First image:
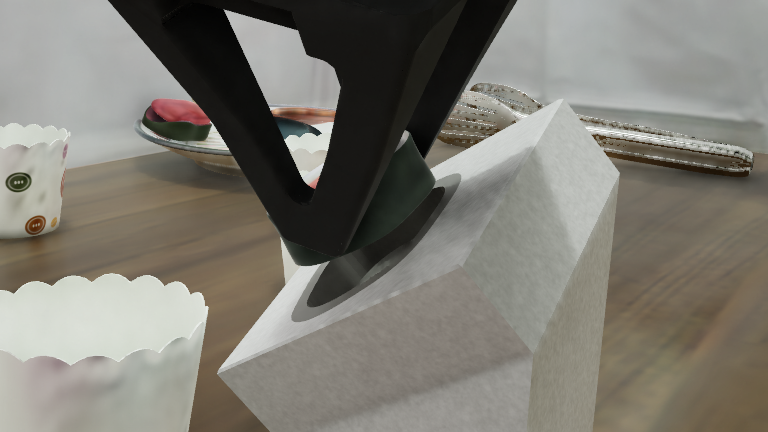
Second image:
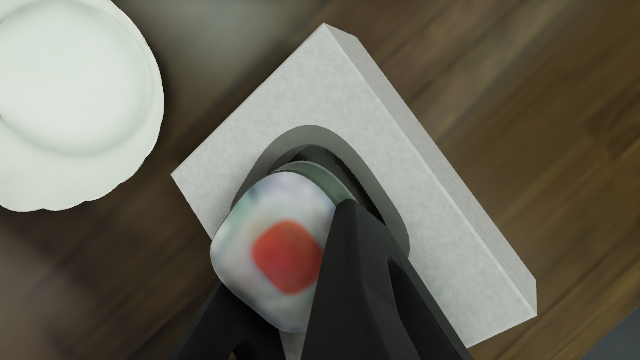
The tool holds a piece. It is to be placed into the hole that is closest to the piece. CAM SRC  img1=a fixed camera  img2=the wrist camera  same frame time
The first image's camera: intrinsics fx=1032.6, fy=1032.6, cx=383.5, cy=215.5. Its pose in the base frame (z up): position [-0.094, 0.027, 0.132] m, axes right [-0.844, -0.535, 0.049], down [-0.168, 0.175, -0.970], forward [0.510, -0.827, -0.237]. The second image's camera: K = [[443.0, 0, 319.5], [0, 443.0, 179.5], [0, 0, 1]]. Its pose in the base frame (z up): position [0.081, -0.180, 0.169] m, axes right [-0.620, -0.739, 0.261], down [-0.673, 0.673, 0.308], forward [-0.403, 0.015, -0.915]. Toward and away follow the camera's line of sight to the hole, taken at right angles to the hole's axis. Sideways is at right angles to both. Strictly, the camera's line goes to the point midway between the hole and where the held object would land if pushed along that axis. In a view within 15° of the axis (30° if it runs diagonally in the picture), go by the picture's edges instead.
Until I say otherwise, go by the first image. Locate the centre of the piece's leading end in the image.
(365, 222)
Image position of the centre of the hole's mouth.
(374, 245)
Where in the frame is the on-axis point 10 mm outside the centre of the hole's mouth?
(347, 212)
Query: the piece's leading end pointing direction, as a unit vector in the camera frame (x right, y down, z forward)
[0.47, 0.84, 0.27]
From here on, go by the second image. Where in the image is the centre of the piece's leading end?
(306, 236)
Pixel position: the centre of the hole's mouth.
(310, 226)
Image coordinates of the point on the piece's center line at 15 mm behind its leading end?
(285, 260)
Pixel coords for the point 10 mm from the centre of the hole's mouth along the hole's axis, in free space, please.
(292, 236)
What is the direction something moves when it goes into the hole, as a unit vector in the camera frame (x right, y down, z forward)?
[0.42, -0.14, 0.90]
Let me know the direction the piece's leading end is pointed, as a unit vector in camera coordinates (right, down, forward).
[0.27, -0.21, 0.94]
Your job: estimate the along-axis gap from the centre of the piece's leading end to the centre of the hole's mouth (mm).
5.7 mm
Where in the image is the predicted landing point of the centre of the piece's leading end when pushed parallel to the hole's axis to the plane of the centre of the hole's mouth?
(316, 231)
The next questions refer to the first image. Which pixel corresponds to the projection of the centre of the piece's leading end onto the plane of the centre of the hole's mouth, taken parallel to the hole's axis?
(380, 240)
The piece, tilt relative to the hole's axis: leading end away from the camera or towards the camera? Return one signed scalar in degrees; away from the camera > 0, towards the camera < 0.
3
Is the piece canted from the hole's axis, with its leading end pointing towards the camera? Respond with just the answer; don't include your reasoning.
no
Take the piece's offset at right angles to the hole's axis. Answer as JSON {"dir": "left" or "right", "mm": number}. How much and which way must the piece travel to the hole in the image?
{"dir": "left", "mm": 1.8}
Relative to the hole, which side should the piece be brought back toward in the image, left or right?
Left
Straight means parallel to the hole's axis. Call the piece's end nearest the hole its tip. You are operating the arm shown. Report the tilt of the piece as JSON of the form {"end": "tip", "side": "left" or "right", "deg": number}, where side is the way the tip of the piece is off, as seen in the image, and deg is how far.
{"end": "tip", "side": "left", "deg": 10}
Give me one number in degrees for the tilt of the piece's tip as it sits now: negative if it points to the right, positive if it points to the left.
+10°
